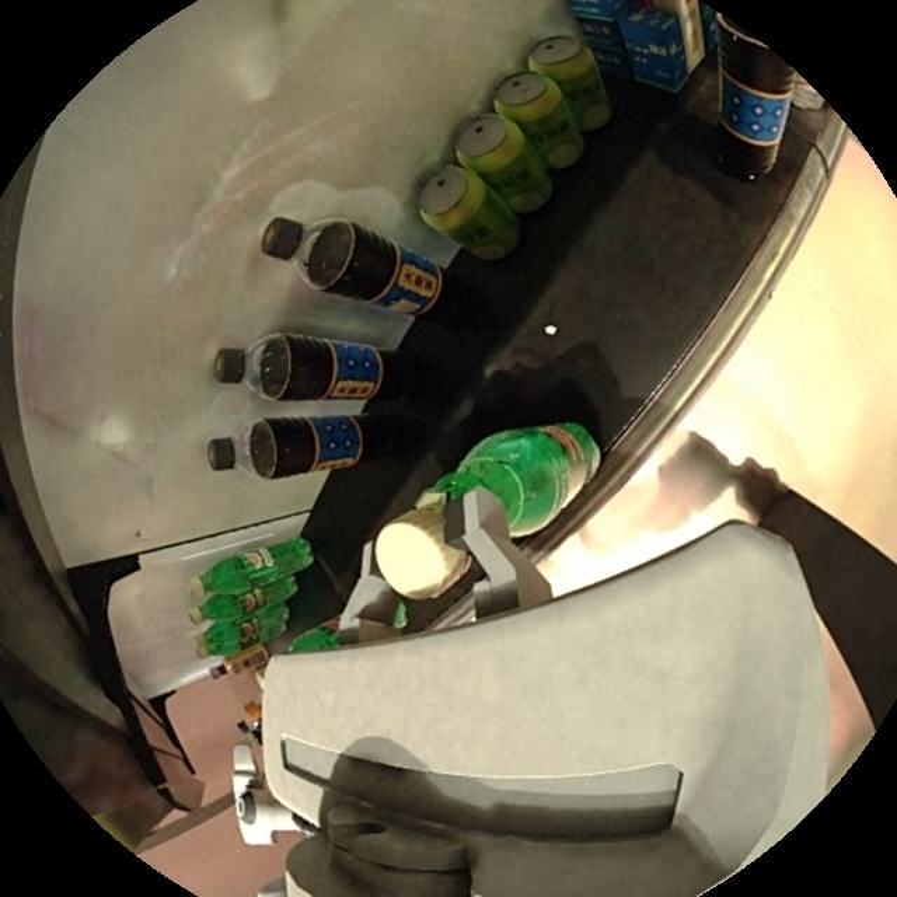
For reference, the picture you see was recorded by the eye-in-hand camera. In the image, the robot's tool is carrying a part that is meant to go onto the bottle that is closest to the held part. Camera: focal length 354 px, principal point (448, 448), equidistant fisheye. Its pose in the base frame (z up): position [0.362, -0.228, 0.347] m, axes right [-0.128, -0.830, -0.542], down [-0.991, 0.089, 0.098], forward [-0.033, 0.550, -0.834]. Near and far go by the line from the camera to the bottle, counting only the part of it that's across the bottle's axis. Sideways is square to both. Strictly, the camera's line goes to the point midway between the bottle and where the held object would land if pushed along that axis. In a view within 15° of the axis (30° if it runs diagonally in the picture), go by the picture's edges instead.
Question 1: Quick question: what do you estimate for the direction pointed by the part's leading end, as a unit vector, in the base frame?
[0.04, 0.05, -1.00]
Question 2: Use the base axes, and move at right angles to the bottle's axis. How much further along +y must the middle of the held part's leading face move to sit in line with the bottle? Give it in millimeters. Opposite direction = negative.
3.6
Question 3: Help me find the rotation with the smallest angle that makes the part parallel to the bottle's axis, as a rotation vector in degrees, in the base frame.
[-3, 2, 0]
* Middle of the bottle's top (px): (438, 518)
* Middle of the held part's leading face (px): (436, 544)
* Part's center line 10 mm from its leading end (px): (421, 553)
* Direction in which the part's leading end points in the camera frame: [0.50, -0.13, 0.86]
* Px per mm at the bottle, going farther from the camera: 2.0
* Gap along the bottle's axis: 8.7 mm
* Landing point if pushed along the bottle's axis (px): (448, 537)
